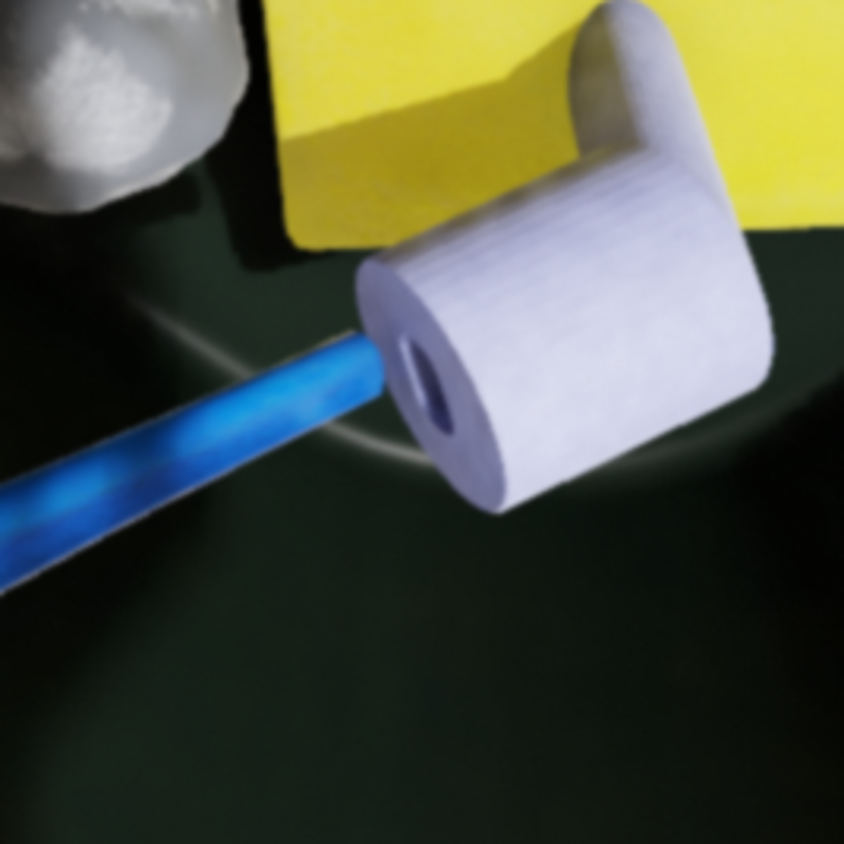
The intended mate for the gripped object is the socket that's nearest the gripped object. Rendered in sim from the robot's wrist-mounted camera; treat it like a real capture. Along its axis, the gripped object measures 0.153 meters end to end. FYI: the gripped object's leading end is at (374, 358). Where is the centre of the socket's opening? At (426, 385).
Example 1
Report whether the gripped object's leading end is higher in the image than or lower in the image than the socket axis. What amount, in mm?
Higher, 5.7 mm
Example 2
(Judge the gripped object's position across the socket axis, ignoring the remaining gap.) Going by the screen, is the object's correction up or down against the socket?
The correction is down on the screen.
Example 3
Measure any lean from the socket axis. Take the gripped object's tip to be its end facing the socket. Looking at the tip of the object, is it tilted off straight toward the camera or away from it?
Away
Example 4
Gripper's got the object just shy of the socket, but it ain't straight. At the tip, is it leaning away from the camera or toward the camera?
Away
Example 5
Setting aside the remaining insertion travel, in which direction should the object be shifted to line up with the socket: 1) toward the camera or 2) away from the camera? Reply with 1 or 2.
1
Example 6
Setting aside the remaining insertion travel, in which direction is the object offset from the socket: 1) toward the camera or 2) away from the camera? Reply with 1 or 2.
2
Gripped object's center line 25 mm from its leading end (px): (207, 439)
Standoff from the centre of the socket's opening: 2.7 mm
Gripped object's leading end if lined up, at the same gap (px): (407, 394)
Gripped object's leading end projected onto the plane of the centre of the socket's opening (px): (394, 349)
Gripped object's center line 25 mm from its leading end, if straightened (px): (196, 443)
